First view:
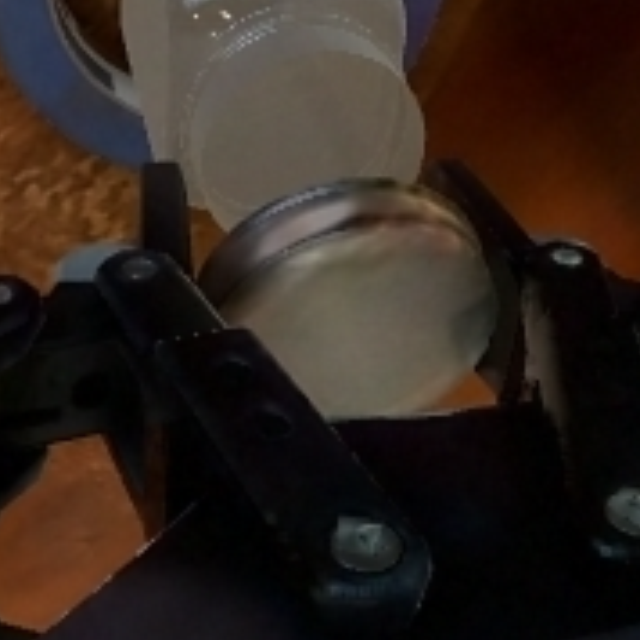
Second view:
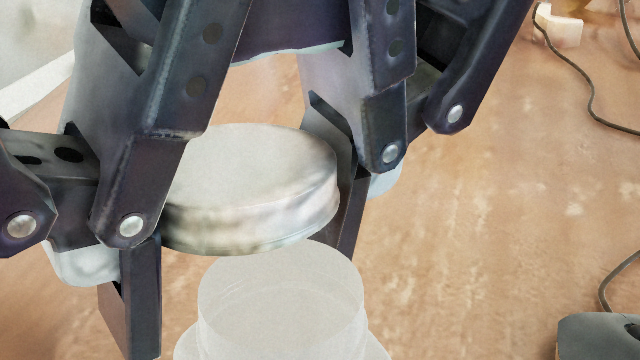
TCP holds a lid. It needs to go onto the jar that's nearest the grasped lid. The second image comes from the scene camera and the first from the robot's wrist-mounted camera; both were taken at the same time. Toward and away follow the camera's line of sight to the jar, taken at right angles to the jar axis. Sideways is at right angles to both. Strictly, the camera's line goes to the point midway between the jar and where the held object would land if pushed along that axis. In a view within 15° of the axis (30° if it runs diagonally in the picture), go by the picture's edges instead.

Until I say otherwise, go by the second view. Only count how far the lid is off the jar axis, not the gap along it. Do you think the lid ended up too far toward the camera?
No
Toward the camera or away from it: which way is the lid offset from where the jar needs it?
Away
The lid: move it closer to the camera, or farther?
Closer
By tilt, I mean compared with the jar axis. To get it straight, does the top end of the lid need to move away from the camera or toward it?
Toward
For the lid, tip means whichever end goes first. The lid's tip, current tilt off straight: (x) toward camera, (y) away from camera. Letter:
x
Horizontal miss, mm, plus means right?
-8.3 mm
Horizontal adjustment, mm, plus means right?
8.3 mm
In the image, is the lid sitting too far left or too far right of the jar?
Left
